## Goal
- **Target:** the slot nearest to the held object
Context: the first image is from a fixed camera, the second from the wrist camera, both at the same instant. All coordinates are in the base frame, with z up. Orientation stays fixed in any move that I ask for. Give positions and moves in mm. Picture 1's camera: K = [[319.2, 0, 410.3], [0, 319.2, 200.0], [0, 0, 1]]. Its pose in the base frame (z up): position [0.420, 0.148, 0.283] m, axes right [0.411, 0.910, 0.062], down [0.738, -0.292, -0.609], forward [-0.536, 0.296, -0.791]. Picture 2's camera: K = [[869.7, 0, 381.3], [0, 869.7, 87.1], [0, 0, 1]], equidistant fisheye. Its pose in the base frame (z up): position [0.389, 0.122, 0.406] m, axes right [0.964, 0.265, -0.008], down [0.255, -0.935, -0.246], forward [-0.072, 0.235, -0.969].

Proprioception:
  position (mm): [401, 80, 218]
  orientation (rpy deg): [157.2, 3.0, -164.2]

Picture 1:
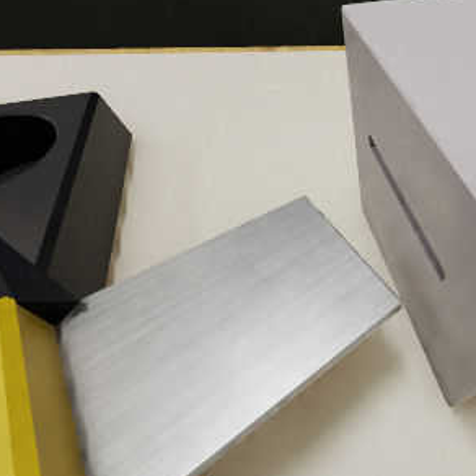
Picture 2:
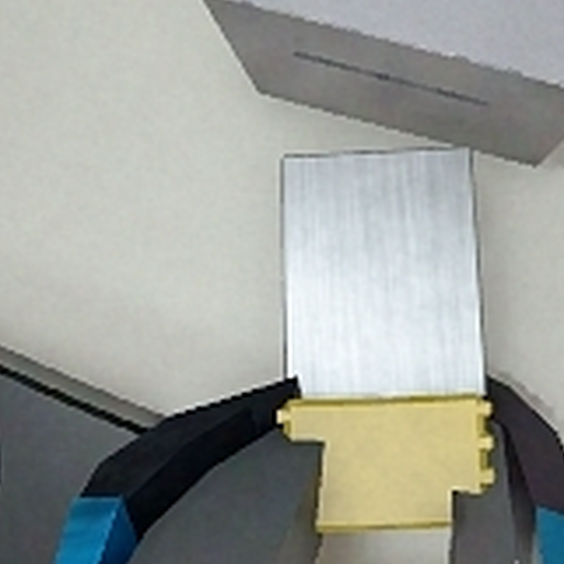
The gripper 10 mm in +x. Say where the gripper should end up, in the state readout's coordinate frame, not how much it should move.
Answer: [411, 80, 218]
